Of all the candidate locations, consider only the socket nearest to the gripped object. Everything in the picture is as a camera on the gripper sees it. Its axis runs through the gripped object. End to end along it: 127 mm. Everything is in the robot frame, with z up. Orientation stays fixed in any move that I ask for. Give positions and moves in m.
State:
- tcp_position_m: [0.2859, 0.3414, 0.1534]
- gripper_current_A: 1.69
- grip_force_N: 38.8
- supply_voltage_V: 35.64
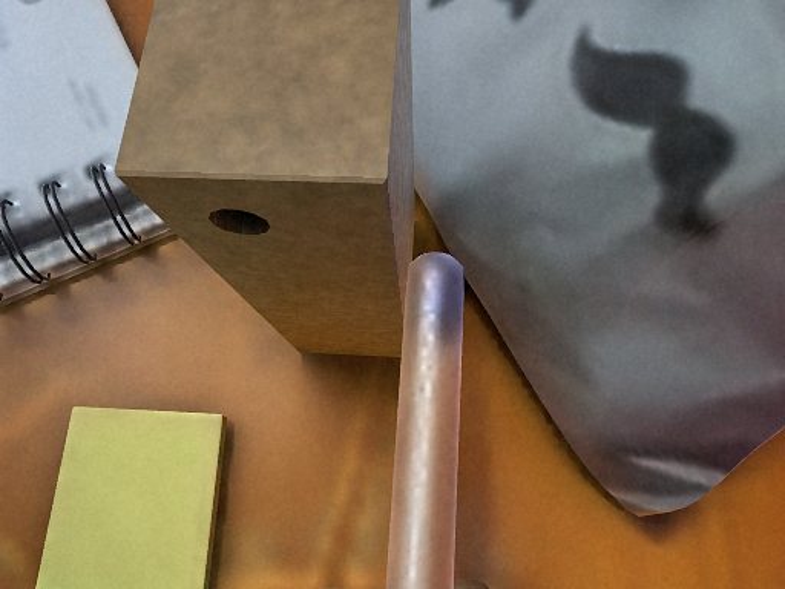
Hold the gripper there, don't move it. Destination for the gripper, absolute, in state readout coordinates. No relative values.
[0.2859, 0.3414, 0.1534]
